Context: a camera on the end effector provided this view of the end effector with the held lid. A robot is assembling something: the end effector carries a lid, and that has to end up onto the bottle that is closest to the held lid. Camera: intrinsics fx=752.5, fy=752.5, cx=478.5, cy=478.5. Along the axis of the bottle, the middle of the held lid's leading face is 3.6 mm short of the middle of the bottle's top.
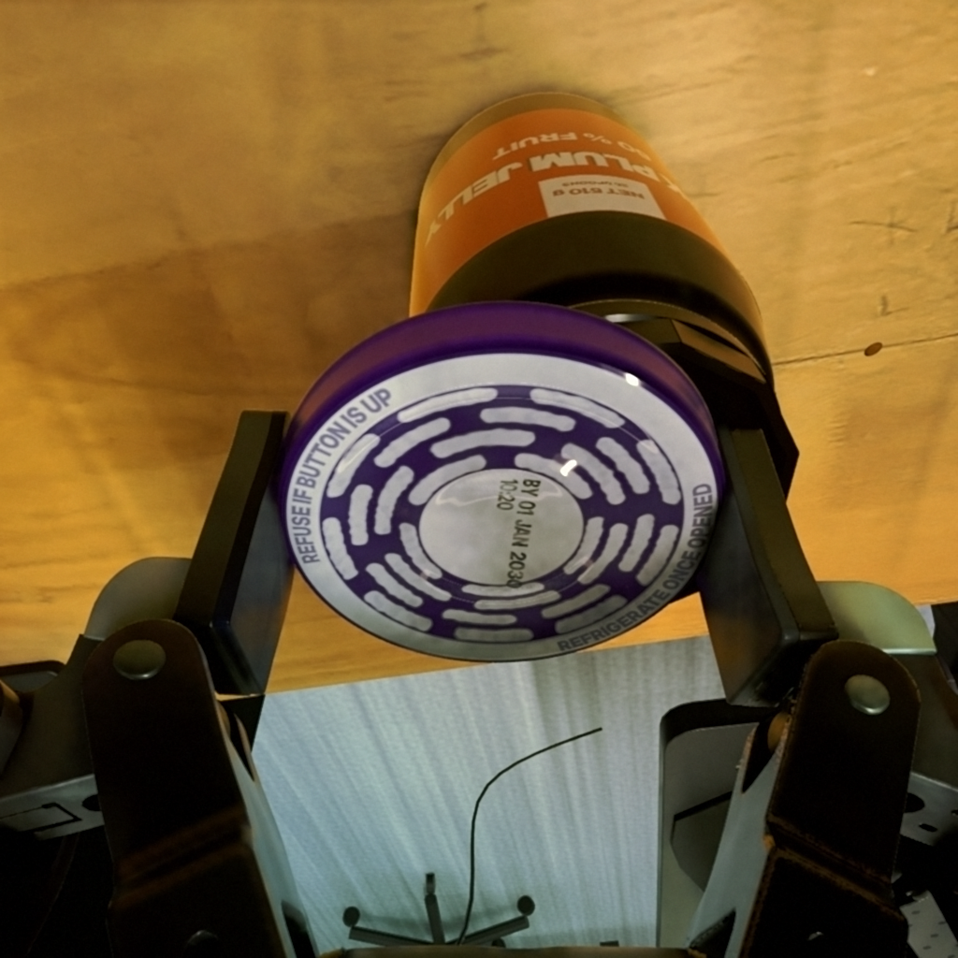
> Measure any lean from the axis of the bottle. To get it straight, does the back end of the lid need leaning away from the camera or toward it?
Toward the camera

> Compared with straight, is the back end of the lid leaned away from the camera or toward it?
Away from the camera

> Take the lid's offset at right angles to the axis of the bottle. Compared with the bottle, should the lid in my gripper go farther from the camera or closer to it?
It should go farther from the camera.

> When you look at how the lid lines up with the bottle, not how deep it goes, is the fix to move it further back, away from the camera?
Yes

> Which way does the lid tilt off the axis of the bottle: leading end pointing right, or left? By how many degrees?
1.4° right

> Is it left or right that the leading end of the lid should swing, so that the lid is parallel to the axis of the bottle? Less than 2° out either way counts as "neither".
neither
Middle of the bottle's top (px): [613, 501]
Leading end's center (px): [499, 492]
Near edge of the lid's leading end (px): [454, 302]
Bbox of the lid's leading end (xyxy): [282, 298, 716, 625]
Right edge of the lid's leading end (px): [717, 459]
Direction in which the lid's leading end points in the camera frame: [-0.01, -0.66, 0.75]
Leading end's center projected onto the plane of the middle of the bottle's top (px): [498, 478]
